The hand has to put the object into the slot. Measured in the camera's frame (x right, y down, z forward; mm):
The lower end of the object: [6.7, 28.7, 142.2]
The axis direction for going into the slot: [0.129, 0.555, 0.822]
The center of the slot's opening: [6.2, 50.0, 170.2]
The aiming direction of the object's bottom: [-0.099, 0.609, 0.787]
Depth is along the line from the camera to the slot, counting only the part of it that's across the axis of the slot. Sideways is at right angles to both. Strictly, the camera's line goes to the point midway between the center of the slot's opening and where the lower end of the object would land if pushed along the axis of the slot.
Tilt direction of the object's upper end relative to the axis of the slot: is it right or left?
Right
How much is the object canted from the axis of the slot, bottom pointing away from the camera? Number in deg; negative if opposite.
-1
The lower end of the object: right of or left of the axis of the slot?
Right
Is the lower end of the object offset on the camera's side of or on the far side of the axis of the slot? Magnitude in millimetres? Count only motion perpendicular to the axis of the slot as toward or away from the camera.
Far side, 1 mm
